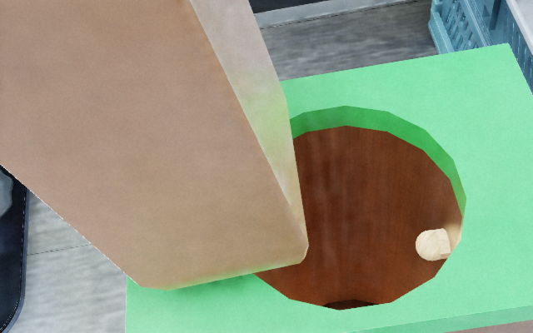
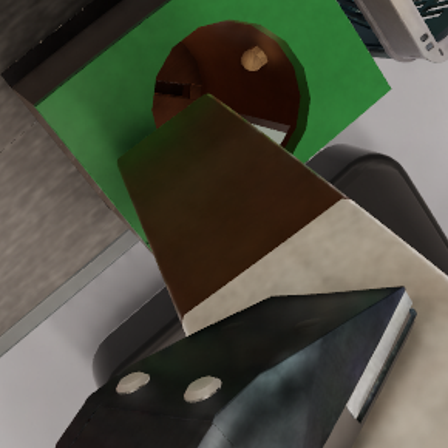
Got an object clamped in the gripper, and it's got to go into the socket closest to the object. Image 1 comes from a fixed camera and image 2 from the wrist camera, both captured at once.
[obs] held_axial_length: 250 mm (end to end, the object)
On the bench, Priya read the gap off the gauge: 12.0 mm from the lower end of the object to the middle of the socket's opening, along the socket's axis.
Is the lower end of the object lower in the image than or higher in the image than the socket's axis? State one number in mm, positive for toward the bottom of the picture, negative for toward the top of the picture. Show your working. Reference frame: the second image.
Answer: Leading end at (191, 166), socket at (233, 104)
Gap along the axis ≈ 12.0 mm
Pushed straight in, it lands at (182, 162)
Its miss has a component of 71.9 px toward the bottom of the picture
Scale that way ≈ 2.53 px/mm
Offset = 71.9 / 2.53 = 28.4 mm
Answer: 28.4
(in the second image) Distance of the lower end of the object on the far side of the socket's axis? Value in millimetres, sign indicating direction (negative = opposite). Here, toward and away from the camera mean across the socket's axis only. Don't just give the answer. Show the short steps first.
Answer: The second image: leading end at (191, 166), socket at (233, 104)
The first image: leading end at (229, 208), socket at (342, 197)
Let g be the gap along the axis, d the offset away from the second image's camera, and s the offset downward in the second image
s ≈ 28.5 mm
In the second image it looks -10.8 mm out along the axis: 0.34 g + 0.93 d - 0.13 s = -10.8
In the first image it looks -1.2 mm out along the axis: 0.53 g - 0.65 d - 0.54 s = -1.2
Solving: g = 12.0 mm, d = -12.0 mm
Answer: -12.0
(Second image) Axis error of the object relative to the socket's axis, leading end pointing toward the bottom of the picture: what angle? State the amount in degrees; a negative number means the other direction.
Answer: -7
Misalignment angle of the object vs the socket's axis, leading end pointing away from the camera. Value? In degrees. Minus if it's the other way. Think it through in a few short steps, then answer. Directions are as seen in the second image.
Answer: Leading end at (191, 166)
50 mm back along its center line: (222, 206)
If it were straight, that would be at (236, 190)
The difference has a component of 7.6 px nearer to the camera
At about 2.92 px/mm, that's 7.6 / 2.92 = 2.6 mm
Its back end leans asin(2.6 / 50) = 3° that way, so its leading end points further from the camera
Answer: 3
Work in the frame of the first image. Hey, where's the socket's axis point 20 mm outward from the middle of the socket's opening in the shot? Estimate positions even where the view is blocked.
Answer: (339, 155)
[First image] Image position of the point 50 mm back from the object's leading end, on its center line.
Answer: (152, 90)
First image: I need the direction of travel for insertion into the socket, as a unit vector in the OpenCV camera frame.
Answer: [0.13, 0.57, 0.81]
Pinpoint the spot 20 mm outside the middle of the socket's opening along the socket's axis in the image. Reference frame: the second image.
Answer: (251, 107)
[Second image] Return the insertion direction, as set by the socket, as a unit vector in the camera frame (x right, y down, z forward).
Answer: [-0.24, -0.23, 0.94]
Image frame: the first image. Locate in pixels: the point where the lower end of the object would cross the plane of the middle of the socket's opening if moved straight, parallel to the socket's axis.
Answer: (237, 230)
